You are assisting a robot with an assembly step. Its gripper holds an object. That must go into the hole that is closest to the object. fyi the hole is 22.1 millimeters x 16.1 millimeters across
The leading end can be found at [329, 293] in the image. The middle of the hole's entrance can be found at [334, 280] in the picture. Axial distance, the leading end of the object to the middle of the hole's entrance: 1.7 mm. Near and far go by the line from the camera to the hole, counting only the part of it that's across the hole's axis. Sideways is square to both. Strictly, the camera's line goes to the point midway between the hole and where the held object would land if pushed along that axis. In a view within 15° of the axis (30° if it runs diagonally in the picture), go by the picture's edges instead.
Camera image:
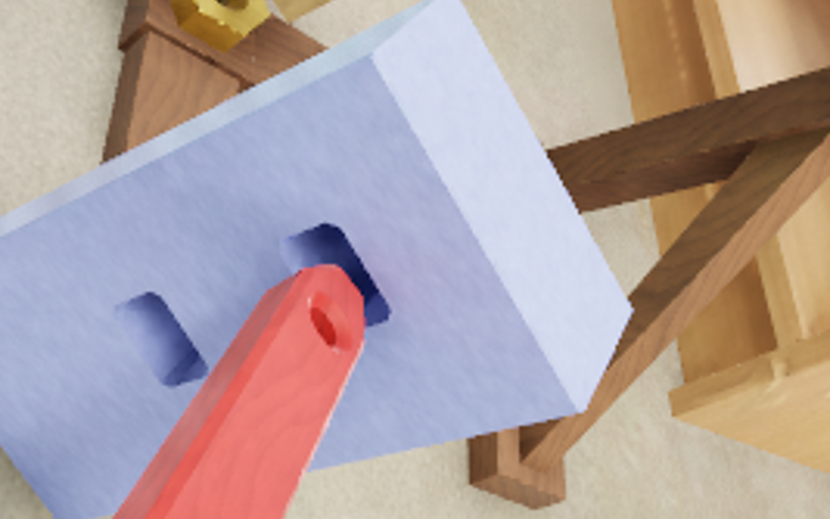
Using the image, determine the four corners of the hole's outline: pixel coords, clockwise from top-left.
[273, 243], [335, 218], [396, 318], [333, 337]

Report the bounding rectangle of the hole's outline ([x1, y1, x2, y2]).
[273, 218, 396, 337]

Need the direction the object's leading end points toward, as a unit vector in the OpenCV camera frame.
[0.20, -0.37, 0.91]

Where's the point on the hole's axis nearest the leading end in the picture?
[330, 285]

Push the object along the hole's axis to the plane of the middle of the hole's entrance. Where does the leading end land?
[333, 289]

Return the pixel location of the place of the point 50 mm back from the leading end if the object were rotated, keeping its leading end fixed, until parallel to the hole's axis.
[176, 467]

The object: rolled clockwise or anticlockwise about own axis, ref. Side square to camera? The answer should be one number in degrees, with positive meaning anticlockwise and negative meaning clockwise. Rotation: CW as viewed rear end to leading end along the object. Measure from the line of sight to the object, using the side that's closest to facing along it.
-26

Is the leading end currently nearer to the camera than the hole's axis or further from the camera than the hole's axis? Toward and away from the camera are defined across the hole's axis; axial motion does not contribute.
further

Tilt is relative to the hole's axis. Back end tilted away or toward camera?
toward

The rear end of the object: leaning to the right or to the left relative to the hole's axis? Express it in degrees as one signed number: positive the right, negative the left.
+6
